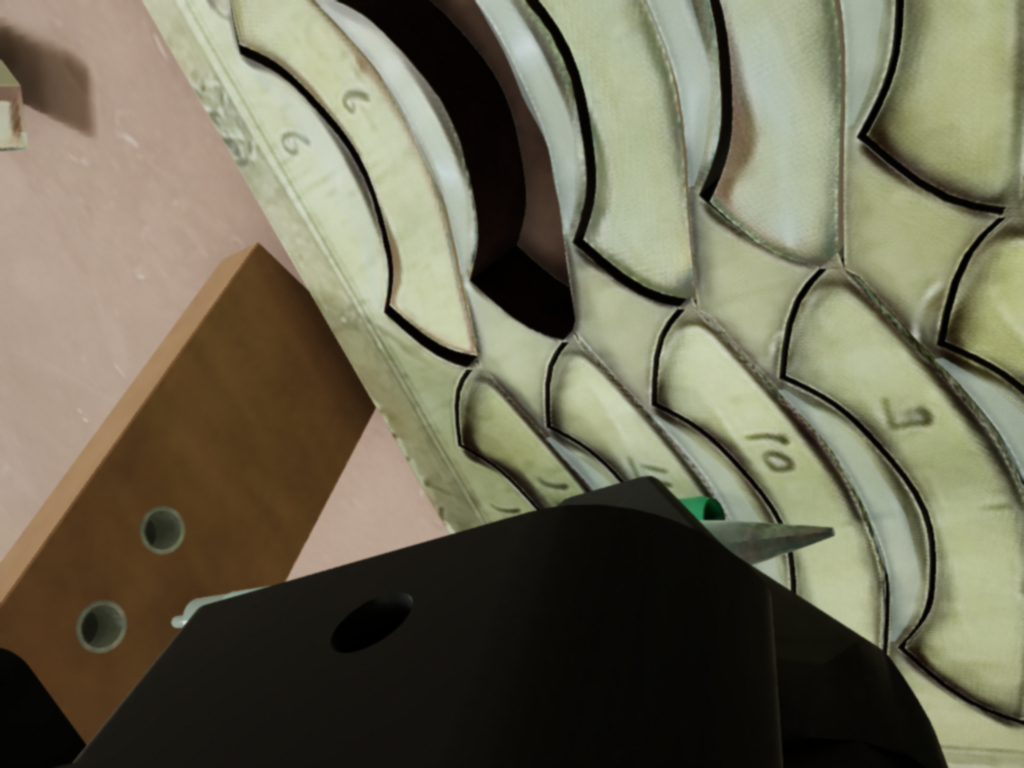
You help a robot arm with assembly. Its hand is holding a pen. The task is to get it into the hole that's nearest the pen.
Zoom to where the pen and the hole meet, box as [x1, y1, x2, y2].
[60, 570, 200, 710]
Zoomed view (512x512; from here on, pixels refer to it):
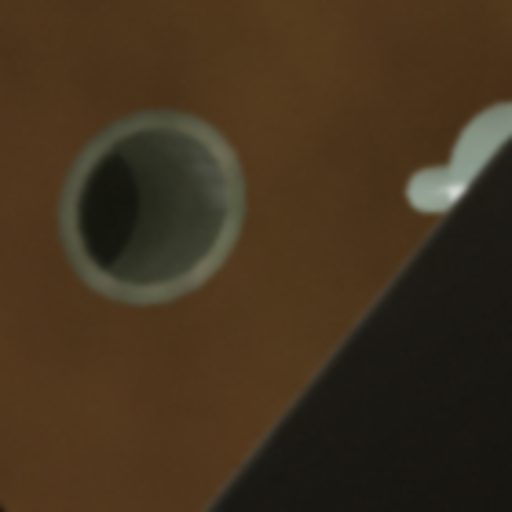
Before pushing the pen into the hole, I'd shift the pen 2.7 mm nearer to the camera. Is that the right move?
No. Swing the pen's tail end 3 degrees toward the bottom of the picture and 9 degrees nearer to the camera, pivoting on its leading end. Then make that move, and guide it straight in.
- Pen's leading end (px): (416, 192)
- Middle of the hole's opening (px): (153, 206)
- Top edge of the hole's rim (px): (158, 127)
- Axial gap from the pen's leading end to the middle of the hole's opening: 22.7 mm
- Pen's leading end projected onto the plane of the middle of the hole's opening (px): (203, 201)
